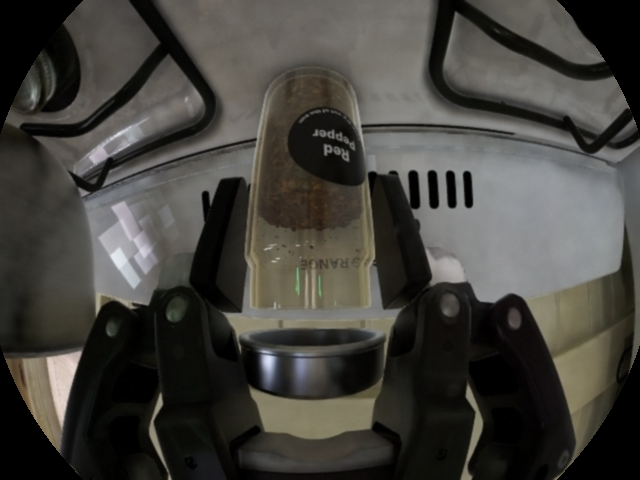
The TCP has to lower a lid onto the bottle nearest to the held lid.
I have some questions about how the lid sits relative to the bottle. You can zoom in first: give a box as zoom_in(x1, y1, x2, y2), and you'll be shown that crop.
zoom_in(170, 190, 440, 460)
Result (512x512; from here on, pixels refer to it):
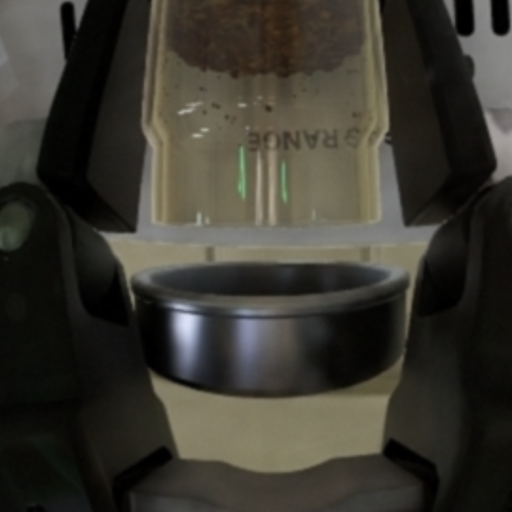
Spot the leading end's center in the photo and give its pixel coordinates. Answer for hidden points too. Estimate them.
x=269, y=273
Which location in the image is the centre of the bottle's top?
x=266, y=224
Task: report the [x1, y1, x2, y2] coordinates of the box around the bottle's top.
[153, 220, 380, 228]
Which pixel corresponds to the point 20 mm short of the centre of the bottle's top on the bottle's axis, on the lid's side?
x=267, y=335
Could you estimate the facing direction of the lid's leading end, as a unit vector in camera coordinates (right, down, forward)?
[-0.02, -0.96, 0.27]
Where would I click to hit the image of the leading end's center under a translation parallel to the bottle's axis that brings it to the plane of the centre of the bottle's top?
x=269, y=224
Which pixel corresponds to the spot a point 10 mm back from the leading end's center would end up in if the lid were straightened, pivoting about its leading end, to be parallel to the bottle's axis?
x=270, y=330
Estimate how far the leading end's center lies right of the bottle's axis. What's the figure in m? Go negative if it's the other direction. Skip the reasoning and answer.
0.001
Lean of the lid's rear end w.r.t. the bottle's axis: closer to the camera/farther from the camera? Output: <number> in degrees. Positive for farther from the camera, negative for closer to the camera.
-1
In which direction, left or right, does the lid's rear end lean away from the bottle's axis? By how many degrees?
0°
